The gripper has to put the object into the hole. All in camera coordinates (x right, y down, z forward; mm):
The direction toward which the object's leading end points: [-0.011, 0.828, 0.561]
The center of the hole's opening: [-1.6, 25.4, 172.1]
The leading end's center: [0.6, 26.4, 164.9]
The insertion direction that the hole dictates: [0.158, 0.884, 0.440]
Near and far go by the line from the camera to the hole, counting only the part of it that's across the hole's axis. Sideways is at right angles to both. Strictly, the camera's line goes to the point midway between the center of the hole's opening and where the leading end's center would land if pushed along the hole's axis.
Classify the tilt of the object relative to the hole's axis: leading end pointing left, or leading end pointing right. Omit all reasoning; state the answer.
left

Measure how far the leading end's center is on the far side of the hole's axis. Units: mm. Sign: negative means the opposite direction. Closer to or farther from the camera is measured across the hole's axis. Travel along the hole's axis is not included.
-7.2

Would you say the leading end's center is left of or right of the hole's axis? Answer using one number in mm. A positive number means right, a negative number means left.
1.7

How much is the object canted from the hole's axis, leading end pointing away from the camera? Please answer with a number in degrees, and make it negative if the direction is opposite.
9
